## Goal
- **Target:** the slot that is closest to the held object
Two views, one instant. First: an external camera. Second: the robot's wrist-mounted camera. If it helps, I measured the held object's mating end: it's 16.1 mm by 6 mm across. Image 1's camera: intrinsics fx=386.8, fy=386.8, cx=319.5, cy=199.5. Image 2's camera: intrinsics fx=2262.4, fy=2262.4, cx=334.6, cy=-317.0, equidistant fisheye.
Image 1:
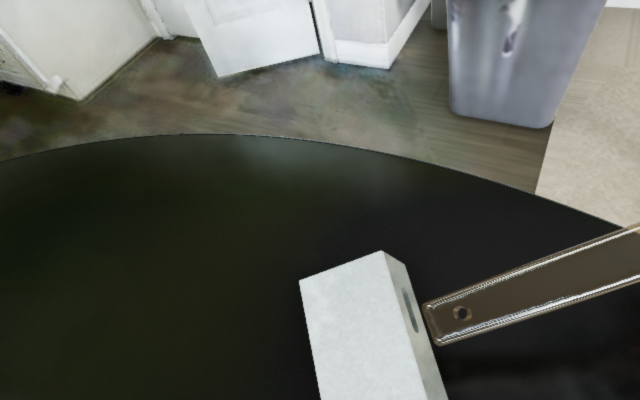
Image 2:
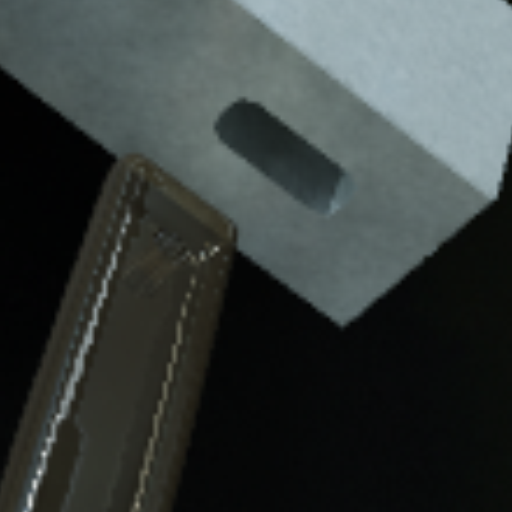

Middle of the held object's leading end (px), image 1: [428, 325]
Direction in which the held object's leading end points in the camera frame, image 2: [0.09, -0.34, 0.94]
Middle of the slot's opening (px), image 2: [285, 157]
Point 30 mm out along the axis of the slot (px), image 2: [215, 334]
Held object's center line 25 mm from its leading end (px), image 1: [494, 301]
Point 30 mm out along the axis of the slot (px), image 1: [495, 282]
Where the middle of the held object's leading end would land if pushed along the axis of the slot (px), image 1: [423, 326]
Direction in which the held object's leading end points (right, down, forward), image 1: [-0.78, 0.46, 0.43]
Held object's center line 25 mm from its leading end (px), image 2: [137, 329]
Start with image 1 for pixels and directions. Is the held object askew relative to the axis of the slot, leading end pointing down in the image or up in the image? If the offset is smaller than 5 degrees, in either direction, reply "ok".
ok
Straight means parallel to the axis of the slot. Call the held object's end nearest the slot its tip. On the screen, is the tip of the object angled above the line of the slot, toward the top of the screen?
No
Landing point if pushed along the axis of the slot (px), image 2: [179, 186]
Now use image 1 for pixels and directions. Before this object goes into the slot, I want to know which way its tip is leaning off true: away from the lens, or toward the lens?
Away from the lens
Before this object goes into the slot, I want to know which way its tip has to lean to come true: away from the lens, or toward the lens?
Toward the lens
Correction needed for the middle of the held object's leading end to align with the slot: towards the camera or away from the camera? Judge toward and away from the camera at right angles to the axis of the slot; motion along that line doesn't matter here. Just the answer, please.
Towards
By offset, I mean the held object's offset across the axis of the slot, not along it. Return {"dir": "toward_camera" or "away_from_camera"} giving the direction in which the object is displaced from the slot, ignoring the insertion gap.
{"dir": "away_from_camera"}
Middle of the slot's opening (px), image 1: [409, 308]
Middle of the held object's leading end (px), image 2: [174, 196]
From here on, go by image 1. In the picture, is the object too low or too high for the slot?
It's too low in the picture.
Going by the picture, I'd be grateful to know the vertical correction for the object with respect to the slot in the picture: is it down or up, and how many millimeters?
Up, 7 mm
